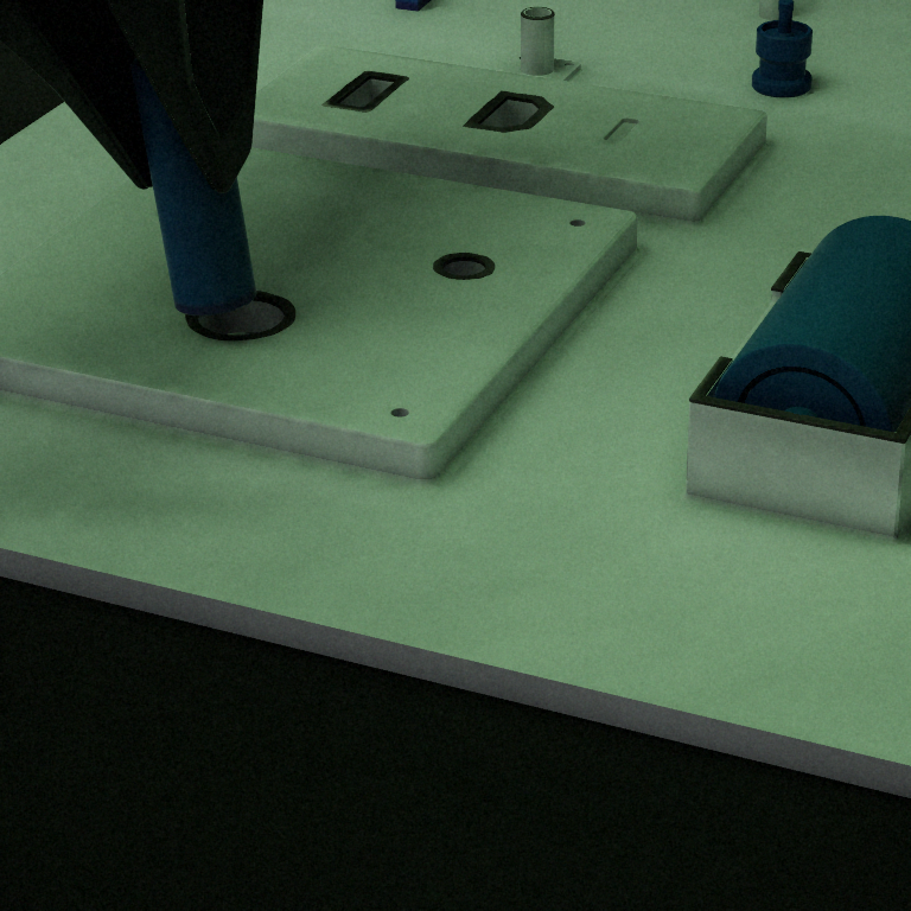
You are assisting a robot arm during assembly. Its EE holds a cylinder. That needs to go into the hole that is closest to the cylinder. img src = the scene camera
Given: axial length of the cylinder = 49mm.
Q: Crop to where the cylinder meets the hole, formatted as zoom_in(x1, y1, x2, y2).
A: zoom_in(70, 120, 350, 400)
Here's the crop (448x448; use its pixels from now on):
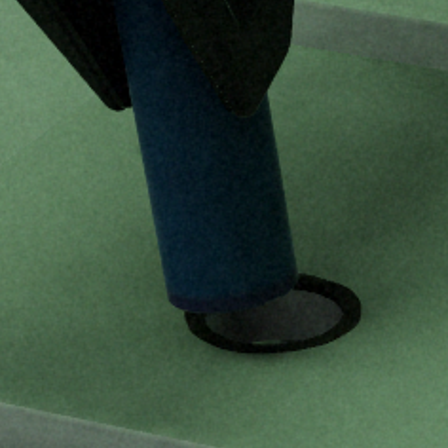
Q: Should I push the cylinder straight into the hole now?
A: Not yet. Tilt the cylinder's top 6° right and 7° to the near side, pivoting on its lower end. Shift the cylinder 4.7 mm right and 6.3 mm to the far side. Then guide it straight in.
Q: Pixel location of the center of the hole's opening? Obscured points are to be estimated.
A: (273, 312)
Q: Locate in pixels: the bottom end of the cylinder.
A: (234, 291)
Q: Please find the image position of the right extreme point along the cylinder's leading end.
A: (299, 280)
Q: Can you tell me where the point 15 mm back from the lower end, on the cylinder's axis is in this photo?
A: (213, 174)
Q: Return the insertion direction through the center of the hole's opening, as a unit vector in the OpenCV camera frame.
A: [0.01, 0.87, 0.50]
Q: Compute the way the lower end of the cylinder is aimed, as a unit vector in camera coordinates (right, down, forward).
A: [0.13, 0.91, 0.40]
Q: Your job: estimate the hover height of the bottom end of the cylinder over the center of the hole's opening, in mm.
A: 6.4
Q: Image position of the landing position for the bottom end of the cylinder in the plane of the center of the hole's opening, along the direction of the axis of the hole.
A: (236, 338)
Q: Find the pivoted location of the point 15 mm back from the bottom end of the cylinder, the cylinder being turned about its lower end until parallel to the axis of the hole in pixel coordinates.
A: (227, 178)
